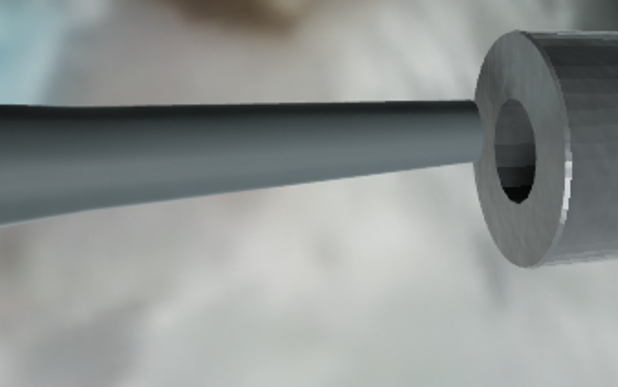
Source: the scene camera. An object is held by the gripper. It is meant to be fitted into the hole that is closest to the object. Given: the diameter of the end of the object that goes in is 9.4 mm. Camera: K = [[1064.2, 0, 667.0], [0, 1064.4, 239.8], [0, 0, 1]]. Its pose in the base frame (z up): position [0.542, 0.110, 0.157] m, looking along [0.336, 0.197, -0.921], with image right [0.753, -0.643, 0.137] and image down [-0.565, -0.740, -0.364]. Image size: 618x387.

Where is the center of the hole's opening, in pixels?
x=514, y=151
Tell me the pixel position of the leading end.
x=473, y=130
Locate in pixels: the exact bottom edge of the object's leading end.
x=476, y=162
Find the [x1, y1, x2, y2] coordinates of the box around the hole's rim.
[494, 98, 535, 203]
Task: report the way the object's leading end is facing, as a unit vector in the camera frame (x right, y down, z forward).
[0.89, -0.12, 0.44]
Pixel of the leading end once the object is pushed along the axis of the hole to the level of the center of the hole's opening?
x=523, y=129
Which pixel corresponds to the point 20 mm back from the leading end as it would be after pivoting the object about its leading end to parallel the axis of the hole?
x=304, y=136
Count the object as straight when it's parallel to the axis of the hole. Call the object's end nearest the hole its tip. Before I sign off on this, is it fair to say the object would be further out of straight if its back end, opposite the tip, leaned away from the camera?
Yes
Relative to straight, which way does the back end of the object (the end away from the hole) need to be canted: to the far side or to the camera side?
Camera side
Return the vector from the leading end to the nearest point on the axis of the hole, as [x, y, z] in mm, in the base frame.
[-1.6, -0.3, -3.9]
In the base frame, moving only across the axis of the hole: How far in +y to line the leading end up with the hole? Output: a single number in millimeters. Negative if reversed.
0
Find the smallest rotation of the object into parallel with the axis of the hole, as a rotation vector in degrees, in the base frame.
[2, 4, 0]
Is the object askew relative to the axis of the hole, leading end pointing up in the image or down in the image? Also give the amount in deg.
Up, 2°
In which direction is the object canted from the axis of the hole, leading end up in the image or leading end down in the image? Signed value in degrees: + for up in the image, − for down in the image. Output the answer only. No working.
2
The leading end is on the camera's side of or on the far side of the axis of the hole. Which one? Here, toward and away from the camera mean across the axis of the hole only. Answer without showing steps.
Camera's side
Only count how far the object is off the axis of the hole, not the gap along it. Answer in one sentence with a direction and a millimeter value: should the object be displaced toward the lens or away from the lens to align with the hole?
It should be displaced 3 mm away from the lens.
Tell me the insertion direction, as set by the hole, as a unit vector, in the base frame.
[0.86, -0.38, -0.32]
